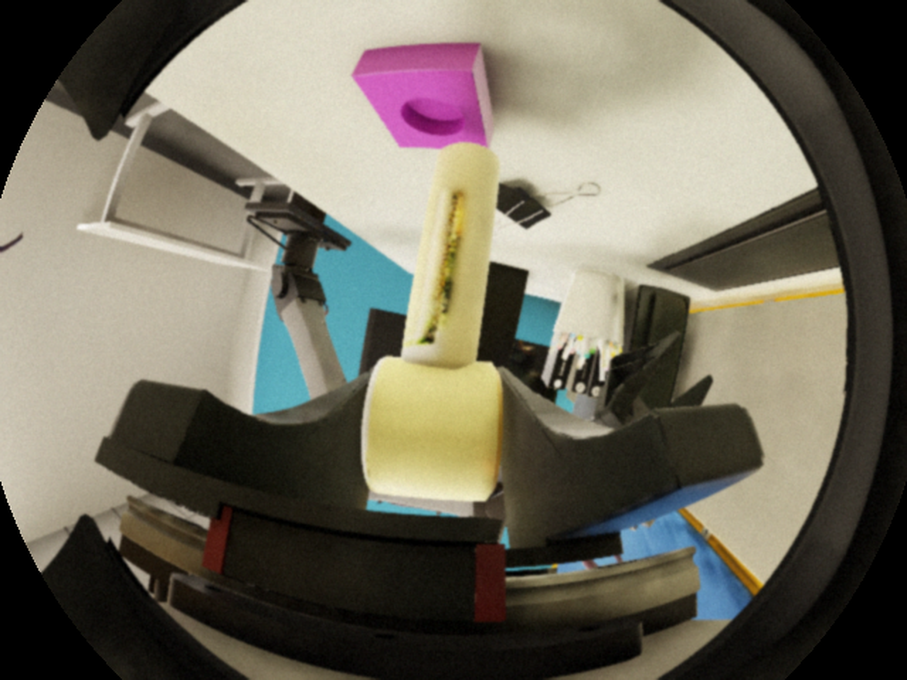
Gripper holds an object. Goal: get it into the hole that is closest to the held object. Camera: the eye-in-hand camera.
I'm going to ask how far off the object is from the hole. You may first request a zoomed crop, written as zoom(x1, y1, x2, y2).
zoom(260, 40, 610, 390)
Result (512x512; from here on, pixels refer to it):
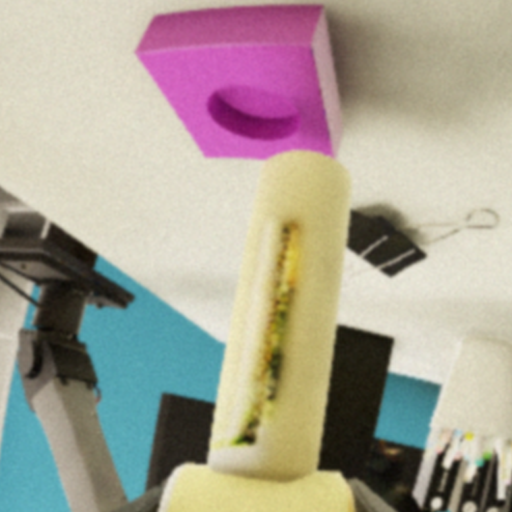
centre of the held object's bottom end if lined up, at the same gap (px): (237, 167)
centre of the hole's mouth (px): (253, 114)

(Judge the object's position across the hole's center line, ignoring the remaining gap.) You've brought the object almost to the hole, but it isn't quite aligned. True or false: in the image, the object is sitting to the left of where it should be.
False

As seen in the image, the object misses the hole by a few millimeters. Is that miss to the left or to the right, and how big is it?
To the right, 22.6 mm

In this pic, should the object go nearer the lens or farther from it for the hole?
Farther

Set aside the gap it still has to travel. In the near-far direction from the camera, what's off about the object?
It's too near the camera.
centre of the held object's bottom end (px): (305, 173)
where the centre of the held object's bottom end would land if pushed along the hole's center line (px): (318, 118)
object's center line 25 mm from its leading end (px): (298, 236)
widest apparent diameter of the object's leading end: 87 px
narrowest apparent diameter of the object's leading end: 48 px
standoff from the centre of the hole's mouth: 24.1 mm

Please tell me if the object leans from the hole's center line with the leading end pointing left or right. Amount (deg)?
5.6 degrees left

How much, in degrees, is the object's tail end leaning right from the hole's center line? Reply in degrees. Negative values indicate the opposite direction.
+5.6

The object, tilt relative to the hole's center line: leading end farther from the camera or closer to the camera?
farther
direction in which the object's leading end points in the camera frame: [0.10, -0.99, 0.05]
